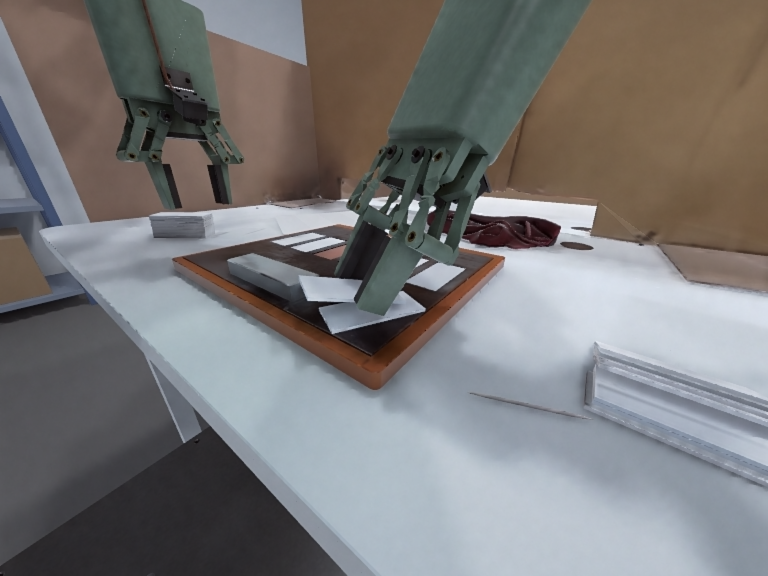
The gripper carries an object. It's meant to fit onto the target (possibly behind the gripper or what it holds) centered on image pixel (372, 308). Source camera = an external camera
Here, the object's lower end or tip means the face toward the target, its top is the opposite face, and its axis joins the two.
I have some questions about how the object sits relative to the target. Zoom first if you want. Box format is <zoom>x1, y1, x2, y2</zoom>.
<zoom>240, 190, 490, 440</zoom>
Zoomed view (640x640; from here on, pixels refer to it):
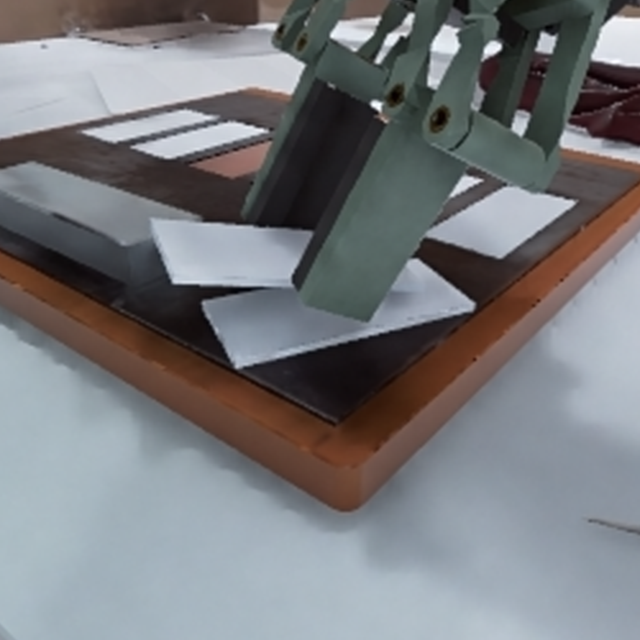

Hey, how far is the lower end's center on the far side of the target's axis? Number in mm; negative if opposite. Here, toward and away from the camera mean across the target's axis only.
2

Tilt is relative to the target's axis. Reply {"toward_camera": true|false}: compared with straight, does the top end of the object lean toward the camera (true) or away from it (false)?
{"toward_camera": false}

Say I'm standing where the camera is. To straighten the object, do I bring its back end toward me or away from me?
Toward

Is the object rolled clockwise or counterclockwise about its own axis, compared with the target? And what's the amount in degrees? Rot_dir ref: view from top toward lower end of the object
Clockwise, 1°

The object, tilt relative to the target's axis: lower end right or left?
Left

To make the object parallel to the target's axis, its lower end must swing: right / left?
Right

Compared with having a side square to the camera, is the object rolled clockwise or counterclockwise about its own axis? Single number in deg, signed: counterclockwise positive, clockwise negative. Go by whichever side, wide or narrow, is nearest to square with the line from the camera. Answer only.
26

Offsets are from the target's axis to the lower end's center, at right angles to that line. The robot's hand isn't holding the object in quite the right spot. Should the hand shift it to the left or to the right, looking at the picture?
It should shift it to the right.

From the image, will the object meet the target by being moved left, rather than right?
No

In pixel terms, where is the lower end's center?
[289, 259]

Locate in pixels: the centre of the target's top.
[339, 302]

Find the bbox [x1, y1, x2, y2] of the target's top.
[200, 257, 476, 362]

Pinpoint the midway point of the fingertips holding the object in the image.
[301, 261]

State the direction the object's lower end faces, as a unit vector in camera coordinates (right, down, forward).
[-0.26, 0.90, 0.36]

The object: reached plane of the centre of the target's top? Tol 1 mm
No

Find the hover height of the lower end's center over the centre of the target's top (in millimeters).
14 mm
